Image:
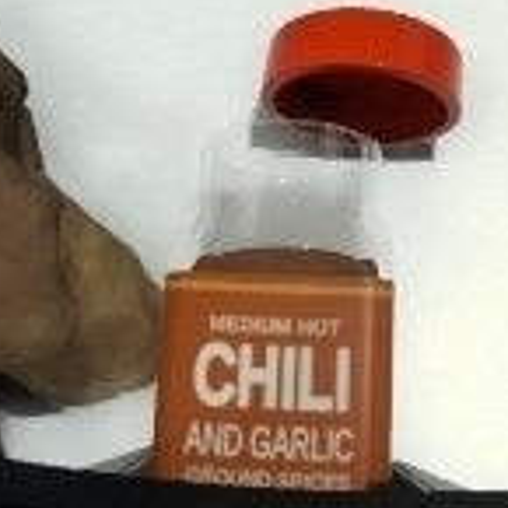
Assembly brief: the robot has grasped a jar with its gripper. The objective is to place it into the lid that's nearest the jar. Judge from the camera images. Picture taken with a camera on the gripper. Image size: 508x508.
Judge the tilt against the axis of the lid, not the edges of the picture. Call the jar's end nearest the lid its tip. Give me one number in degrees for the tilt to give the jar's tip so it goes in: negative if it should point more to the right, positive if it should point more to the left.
-5°
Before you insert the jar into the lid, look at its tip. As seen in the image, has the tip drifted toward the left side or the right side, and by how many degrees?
The left side, 5 degrees
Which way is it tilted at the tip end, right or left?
left
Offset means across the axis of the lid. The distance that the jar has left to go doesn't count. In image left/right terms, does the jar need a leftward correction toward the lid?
No
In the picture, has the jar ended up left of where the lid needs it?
Yes
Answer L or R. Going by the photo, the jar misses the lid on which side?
L
